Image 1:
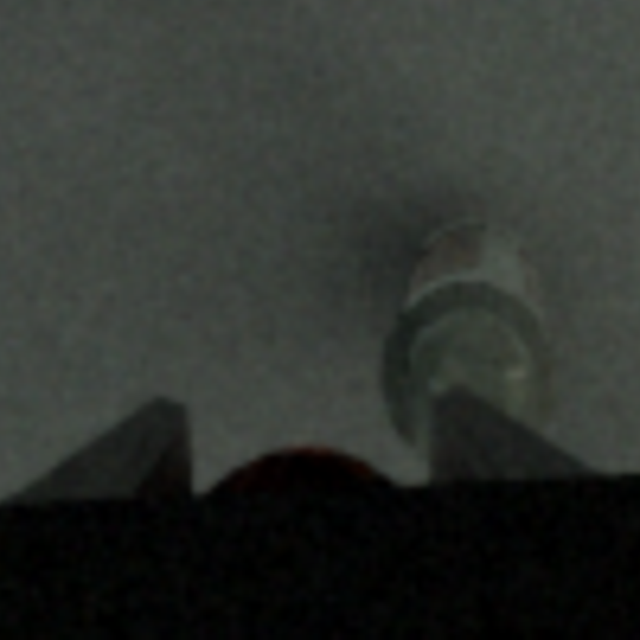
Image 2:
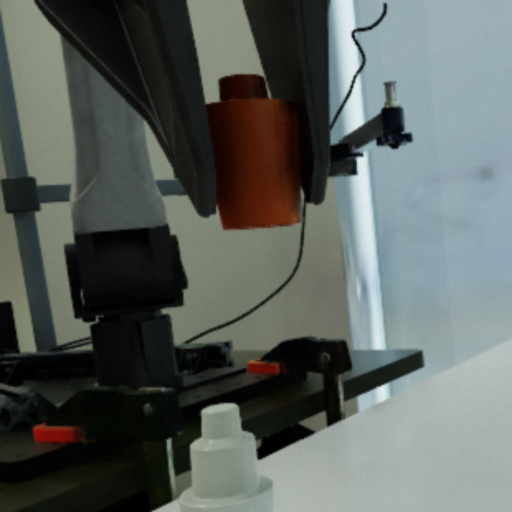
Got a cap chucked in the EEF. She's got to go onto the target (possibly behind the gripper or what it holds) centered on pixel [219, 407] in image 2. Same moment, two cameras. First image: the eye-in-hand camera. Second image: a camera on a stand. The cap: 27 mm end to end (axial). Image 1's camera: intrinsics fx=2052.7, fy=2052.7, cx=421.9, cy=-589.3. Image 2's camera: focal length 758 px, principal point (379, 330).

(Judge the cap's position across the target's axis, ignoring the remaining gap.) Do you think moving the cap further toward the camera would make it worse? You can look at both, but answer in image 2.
No
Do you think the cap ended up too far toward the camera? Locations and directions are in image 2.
No
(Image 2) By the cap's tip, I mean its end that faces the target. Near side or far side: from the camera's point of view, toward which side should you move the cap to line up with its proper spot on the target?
Near side
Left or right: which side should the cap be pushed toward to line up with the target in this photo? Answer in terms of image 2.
left
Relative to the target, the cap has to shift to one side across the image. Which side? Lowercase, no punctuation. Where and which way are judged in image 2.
left
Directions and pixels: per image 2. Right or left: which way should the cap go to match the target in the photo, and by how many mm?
Left, 11.6 mm
